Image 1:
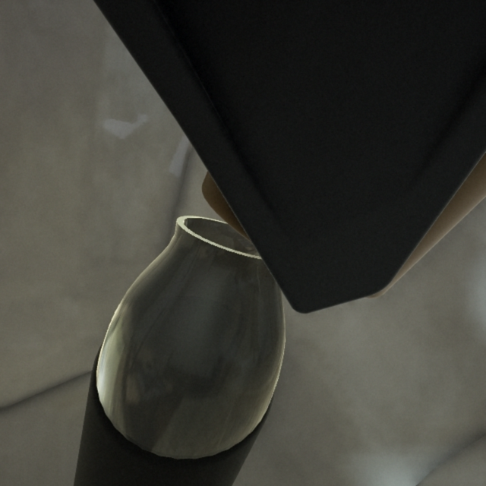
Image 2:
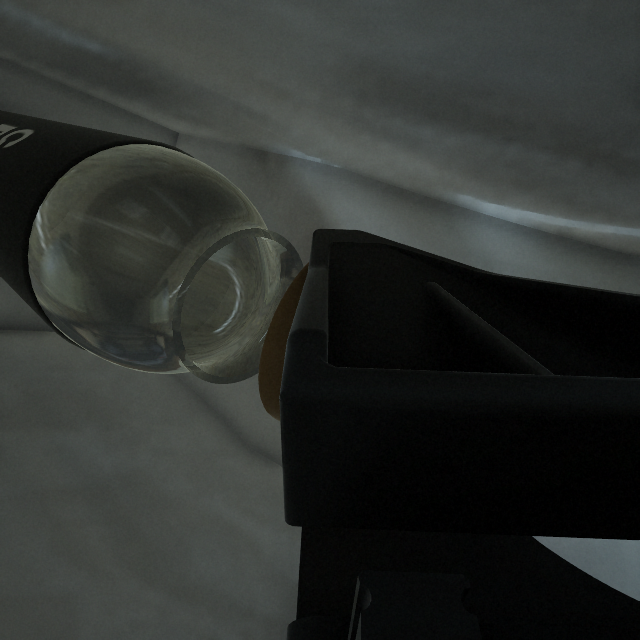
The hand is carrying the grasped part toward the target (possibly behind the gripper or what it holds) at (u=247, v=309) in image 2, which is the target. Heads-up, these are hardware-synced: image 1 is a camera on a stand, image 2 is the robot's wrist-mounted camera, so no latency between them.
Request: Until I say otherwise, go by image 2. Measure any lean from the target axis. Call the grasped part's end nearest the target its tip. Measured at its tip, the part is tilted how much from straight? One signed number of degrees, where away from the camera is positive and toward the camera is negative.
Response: -12°

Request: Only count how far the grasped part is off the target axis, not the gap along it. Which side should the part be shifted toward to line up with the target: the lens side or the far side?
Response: the lens side
